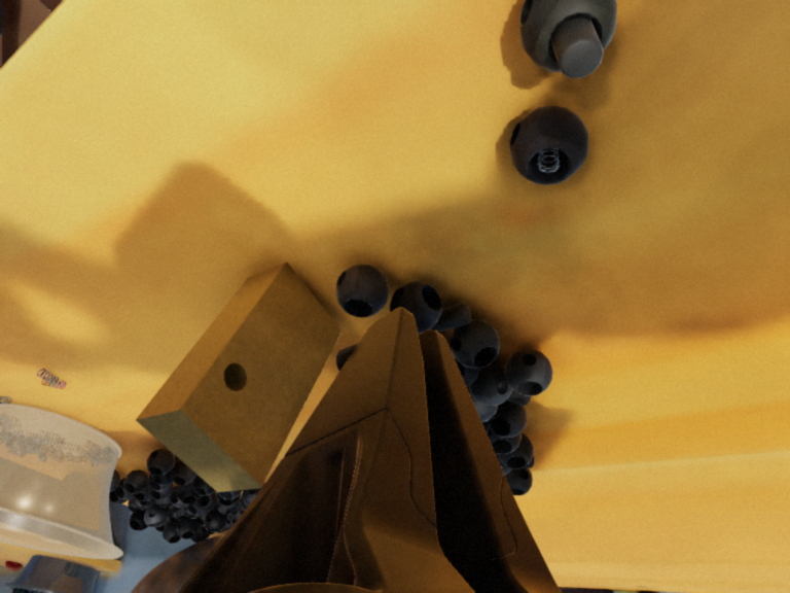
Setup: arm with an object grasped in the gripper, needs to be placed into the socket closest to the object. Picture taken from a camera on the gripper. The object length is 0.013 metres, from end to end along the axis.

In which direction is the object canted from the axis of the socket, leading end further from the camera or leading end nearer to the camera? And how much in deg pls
nearer, 4 degrees
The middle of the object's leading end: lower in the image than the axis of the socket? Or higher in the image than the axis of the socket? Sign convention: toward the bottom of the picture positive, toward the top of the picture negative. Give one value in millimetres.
3.8
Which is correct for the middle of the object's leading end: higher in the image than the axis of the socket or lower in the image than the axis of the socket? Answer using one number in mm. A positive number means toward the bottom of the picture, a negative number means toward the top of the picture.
3.8
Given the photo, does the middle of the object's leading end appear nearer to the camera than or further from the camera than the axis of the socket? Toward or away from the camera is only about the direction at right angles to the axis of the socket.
nearer
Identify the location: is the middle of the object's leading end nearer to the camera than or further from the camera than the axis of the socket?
nearer
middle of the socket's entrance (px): (235, 377)
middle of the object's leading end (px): (345, 364)
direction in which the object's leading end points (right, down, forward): [-0.82, 0.34, 0.46]
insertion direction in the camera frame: [-0.81, 0.25, 0.52]
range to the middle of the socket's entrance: 16.7 cm
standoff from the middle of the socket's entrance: 44.1 mm
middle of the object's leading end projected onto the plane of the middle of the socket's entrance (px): (228, 392)
